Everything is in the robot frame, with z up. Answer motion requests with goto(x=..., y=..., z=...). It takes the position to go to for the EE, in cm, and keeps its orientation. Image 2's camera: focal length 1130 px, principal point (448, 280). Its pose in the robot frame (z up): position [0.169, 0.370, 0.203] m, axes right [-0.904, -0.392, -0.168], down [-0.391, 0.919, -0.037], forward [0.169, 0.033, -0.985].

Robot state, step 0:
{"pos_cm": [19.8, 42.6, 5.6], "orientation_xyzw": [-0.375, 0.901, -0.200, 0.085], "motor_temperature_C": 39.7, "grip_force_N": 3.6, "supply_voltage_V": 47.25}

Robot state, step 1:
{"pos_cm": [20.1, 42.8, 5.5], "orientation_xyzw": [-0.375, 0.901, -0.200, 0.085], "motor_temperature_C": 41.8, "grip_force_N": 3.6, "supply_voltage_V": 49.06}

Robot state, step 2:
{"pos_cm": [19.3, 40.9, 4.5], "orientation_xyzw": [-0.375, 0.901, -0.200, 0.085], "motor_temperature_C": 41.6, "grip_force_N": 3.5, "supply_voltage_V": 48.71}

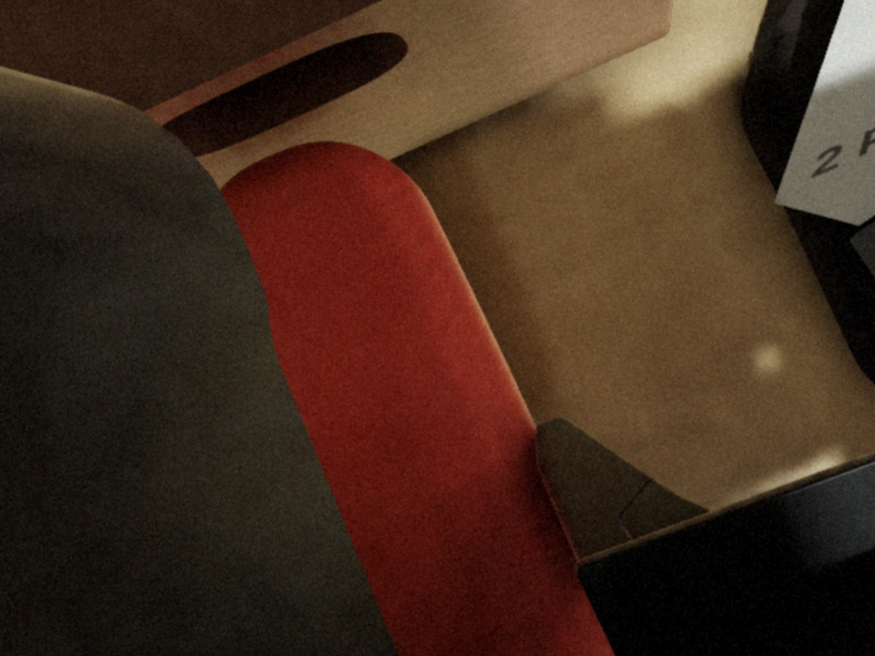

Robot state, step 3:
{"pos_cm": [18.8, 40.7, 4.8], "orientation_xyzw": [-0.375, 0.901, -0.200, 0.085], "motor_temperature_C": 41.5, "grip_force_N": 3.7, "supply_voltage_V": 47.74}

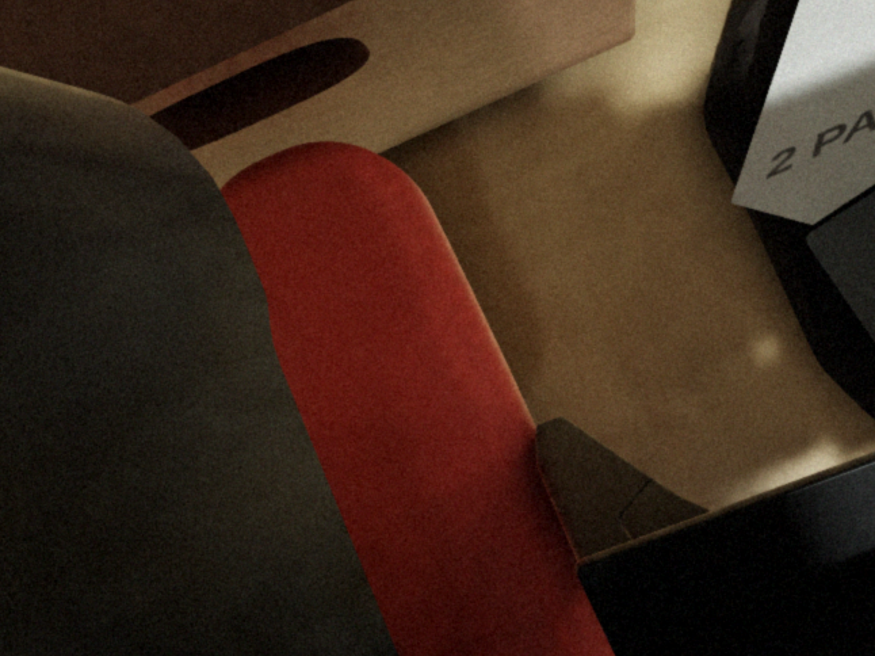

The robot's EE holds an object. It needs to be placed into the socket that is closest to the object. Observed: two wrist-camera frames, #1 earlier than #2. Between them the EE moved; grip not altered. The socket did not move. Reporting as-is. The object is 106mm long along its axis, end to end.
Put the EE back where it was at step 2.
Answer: goto(x=19.3, y=40.9, z=4.5)

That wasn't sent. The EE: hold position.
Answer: goto(x=18.8, y=40.7, z=4.8)
